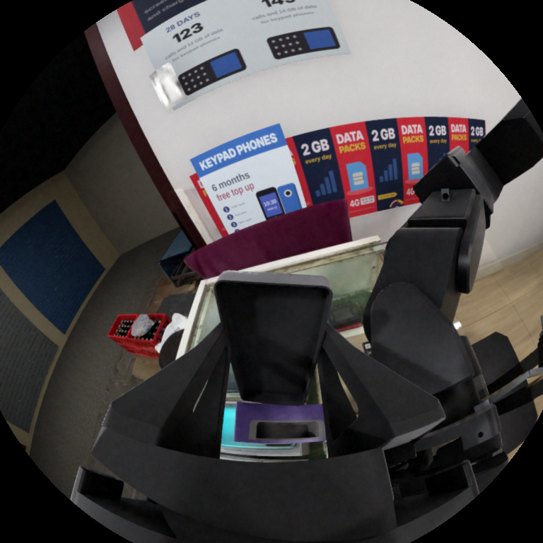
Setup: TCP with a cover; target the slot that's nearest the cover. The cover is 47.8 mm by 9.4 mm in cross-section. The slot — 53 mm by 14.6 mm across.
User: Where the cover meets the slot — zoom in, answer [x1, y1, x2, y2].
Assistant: [170, 240, 420, 490]
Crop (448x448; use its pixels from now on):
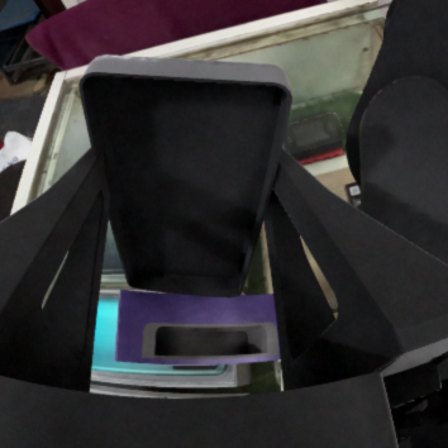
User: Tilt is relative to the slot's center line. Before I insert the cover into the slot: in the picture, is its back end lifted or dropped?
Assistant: Lifted
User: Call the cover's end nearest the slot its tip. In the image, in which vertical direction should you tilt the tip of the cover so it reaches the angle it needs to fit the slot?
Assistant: Up
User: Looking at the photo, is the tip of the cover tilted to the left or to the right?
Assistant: To the right.
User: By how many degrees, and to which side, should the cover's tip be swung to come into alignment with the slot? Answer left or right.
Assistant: 10 degrees, left
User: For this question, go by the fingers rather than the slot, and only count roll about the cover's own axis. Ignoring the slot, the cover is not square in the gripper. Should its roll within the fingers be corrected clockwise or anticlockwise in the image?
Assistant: Anticlockwise
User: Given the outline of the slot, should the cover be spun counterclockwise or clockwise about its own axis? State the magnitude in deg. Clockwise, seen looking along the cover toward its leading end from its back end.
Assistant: 7° counterclockwise
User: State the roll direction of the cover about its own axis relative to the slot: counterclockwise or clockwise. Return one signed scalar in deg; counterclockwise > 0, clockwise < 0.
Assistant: -7
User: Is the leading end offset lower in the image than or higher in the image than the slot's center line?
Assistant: higher
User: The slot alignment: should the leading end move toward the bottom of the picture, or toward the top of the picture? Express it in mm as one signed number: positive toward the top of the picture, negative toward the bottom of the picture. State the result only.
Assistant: -24.9
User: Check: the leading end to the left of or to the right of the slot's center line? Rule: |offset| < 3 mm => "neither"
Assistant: left
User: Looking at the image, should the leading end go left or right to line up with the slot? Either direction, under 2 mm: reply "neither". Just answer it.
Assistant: right
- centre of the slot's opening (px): [212, 341]
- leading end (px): [184, 285]
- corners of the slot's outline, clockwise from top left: [155, 325], [266, 325], [267, 352], [154, 355]
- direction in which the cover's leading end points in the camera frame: [0.00, 0.85, 0.52]
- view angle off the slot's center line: 14°
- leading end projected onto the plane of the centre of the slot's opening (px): [178, 292]
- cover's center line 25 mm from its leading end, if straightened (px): [196, 273]
